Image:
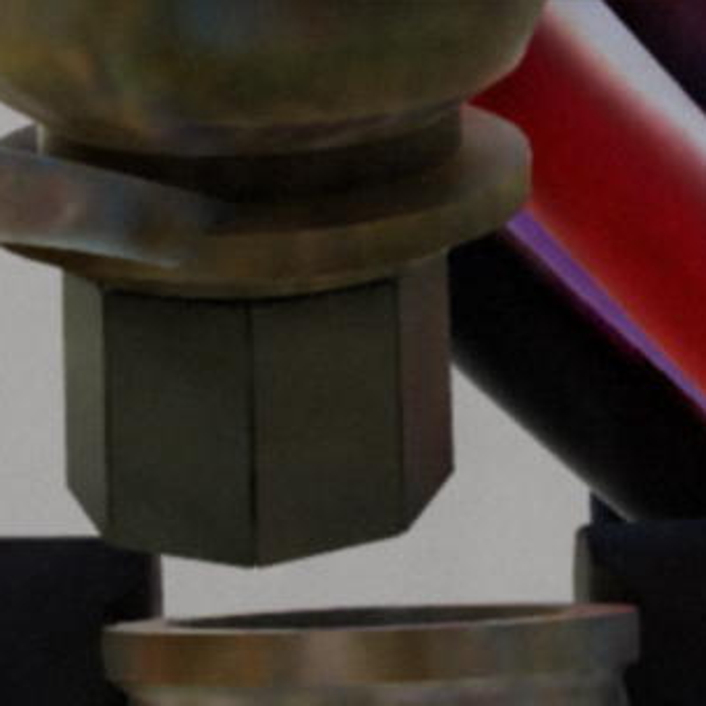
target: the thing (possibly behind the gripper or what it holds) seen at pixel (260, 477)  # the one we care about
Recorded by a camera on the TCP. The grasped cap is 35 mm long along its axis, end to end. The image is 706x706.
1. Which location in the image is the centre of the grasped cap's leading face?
(370, 616)
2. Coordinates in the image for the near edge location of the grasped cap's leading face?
(378, 630)
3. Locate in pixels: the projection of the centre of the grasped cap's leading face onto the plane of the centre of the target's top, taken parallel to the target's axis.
(364, 443)
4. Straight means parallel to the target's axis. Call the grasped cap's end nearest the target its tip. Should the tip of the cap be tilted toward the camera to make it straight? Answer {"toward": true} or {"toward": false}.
{"toward": true}
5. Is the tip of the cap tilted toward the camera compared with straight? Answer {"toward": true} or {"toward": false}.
{"toward": false}
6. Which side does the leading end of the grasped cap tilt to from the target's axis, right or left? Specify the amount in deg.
0 deg
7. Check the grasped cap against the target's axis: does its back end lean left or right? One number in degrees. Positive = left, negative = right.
0
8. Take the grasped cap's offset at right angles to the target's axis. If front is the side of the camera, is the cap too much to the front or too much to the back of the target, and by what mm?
Too much to the back, 2.6 mm.
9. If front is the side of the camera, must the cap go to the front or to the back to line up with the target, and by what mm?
To the front, 2.6 mm.
